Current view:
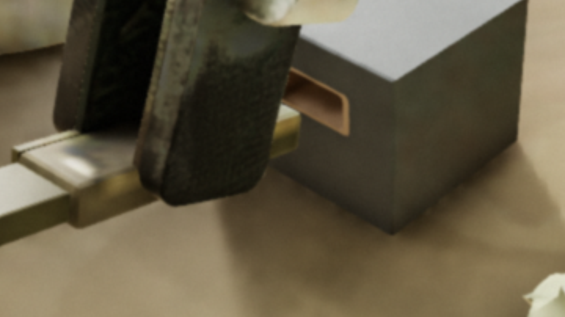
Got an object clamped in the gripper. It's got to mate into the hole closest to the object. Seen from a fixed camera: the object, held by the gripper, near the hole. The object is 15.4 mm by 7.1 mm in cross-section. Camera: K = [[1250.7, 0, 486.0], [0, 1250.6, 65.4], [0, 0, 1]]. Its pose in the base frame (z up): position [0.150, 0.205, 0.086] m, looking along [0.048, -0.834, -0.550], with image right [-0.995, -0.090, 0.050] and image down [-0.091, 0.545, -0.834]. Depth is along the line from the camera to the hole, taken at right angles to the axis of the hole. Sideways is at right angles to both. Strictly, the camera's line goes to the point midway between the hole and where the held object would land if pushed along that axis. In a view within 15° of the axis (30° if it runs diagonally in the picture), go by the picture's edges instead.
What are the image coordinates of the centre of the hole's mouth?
(310, 96)
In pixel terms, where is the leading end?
(268, 114)
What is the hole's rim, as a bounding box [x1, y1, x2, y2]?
[277, 62, 343, 131]
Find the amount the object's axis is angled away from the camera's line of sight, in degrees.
48 degrees
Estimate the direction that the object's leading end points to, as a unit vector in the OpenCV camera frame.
[0.58, -0.21, 0.79]
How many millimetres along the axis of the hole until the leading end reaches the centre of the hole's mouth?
14 mm
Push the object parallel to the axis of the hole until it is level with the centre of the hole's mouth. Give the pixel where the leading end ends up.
(327, 79)
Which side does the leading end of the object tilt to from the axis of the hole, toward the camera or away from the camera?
Away
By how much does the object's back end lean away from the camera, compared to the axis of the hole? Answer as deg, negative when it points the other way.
-9
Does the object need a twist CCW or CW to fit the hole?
It needs a 3° twist CW.
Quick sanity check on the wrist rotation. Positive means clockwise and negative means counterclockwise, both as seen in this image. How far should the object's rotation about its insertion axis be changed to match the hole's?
3°
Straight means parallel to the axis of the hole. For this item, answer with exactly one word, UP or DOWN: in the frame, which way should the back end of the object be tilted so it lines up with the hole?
DOWN
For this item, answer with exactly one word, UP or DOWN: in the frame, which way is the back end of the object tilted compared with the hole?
UP
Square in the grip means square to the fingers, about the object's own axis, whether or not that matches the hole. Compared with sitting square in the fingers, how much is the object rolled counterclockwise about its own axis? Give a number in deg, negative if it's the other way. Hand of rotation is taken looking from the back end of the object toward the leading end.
3
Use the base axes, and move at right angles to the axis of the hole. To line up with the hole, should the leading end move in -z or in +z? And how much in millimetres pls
-z, 6 mm
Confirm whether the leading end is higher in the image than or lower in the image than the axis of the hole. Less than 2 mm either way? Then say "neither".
neither
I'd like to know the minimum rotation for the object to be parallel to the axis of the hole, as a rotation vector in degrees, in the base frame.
[-11, 7, 0]
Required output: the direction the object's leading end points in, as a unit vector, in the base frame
[-0.52, -0.82, -0.23]
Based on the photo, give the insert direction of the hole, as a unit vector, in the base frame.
[-0.53, -0.85, 0.00]
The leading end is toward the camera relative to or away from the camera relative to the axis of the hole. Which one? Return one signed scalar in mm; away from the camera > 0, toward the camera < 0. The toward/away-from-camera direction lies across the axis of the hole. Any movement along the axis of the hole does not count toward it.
-7
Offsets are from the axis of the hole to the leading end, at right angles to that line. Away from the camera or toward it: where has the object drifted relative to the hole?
Toward it
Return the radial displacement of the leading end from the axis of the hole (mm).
7 mm
